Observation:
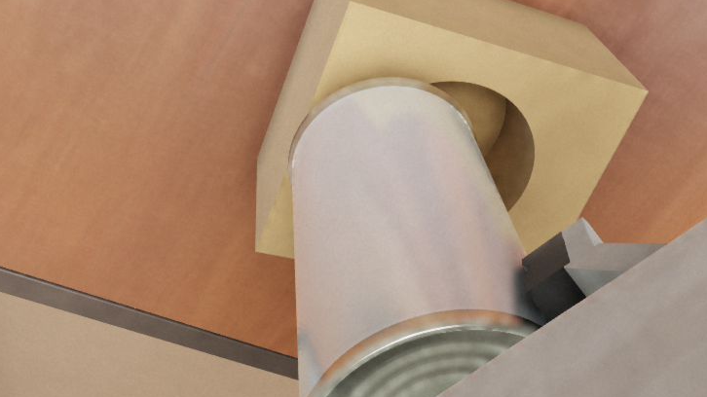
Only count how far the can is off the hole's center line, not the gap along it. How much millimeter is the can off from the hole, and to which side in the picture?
15 mm to the left
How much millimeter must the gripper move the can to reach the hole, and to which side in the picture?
15 mm to the right
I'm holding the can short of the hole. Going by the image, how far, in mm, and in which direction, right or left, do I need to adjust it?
15 mm, right
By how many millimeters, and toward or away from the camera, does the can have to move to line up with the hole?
13 mm away from the camera.
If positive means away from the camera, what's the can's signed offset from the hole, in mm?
-13 mm
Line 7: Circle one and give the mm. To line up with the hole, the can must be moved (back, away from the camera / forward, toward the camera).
Back, away from the camera, 13 mm
